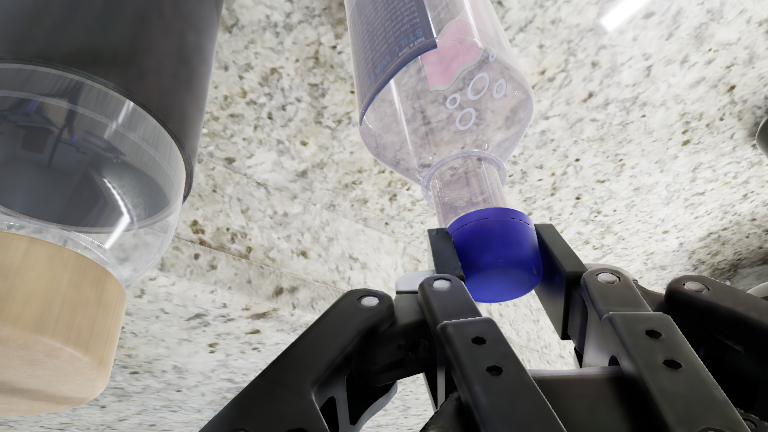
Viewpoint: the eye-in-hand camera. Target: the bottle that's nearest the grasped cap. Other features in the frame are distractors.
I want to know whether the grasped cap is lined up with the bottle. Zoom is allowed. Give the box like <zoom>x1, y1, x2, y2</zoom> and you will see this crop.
<zoom>420, 180, 580, 340</zoom>
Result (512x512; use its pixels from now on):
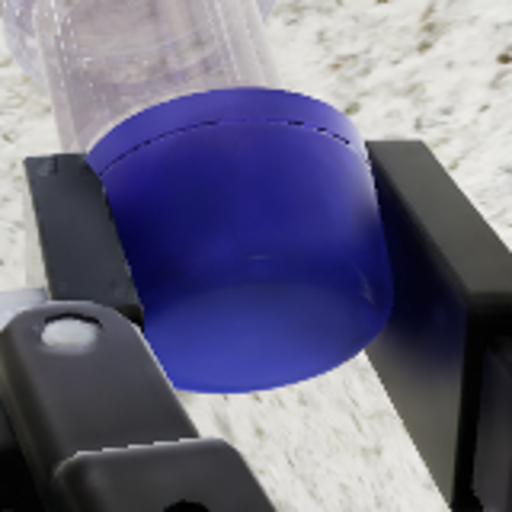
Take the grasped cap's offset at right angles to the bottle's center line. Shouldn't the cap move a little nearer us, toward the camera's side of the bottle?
No
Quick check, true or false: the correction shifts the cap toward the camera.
False
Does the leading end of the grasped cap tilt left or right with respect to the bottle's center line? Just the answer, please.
right
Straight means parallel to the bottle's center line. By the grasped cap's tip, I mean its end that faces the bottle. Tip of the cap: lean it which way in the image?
Left
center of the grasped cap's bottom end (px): (218, 172)
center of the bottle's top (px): (180, 152)
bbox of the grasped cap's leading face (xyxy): [77, 84, 364, 247]
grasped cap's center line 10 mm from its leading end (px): (233, 253)
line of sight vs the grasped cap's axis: 56.5°
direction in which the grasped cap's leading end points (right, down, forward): [-0.02, -0.80, 0.60]
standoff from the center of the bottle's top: 4.7 mm
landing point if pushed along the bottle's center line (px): (208, 136)
